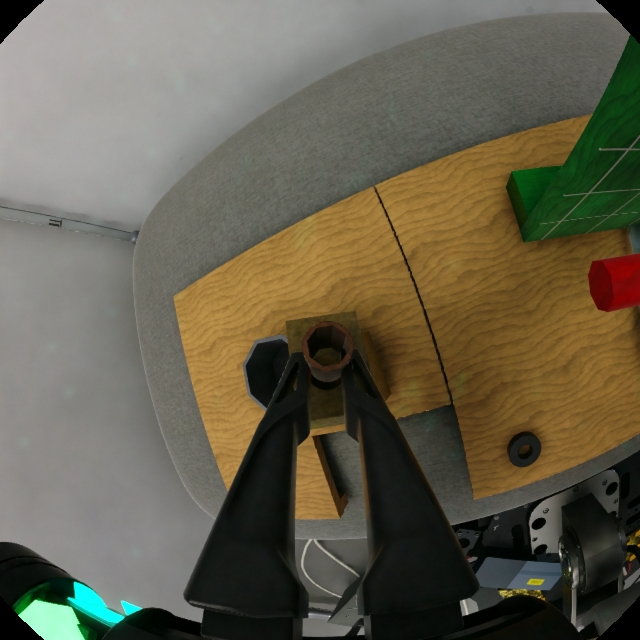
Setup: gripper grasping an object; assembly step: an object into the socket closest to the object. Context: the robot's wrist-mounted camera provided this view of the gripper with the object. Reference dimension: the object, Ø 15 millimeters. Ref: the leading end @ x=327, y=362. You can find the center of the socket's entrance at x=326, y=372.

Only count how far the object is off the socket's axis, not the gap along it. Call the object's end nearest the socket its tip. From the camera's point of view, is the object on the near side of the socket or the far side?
The near side.
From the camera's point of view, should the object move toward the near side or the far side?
Toward the far side.
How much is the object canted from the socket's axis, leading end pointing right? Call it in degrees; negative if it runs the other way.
0
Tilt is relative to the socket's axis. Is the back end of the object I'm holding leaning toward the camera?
Yes.
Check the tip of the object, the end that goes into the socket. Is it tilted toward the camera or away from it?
Away from it
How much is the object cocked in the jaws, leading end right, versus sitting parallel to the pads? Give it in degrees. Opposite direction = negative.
0
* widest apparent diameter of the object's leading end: 39 px
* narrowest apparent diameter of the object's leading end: 38 px
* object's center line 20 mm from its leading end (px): x=327, y=352
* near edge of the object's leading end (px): x=327, y=382
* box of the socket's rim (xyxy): [307, 355, 344, 389]
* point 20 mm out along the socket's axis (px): x=326, y=354
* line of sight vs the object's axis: 9 deg
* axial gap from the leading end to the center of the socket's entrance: 16.4 mm
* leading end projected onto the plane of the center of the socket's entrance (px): x=327, y=376
